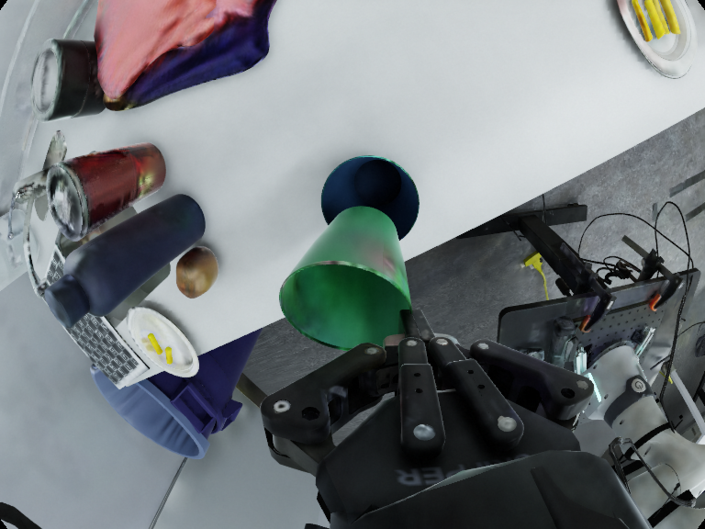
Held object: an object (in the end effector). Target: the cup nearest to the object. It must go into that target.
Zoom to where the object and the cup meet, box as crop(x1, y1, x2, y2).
crop(260, 110, 490, 340)
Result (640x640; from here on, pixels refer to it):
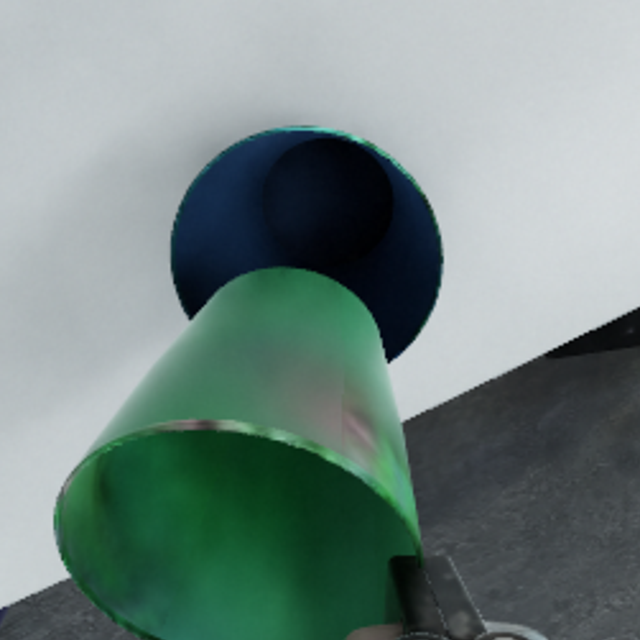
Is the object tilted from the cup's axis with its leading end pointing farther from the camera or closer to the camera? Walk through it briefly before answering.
Leading end at (288, 347)
50 mm back along its center line: (260, 472)
If it were straight, that would be at (262, 434)
The difference has a component of 38.8 px farther from the camera
At about 3.71 px/mm, that's 38.8 / 3.71 = 10.5 mm
Its tail end leans asin(10.5 / 50) = 12° that way, so its leading end points closer to the camera
=> closer
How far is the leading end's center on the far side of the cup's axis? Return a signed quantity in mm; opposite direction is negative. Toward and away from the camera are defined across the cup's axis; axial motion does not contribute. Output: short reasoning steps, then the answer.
Leading end at (288, 347), cup at (304, 263)
Gap along the axis ≈ 15.0 mm
Pushed straight in, it lands at (294, 328)
Its miss has a component of 64.6 px farther from the camera
Scale that way ≈ 3.22 px/mm
Offset = 64.6 / 3.22 = 20.1 mm
=> 20.1
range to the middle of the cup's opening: 24.0 cm
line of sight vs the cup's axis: 18°
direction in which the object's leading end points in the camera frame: [0.16, -0.65, 0.74]
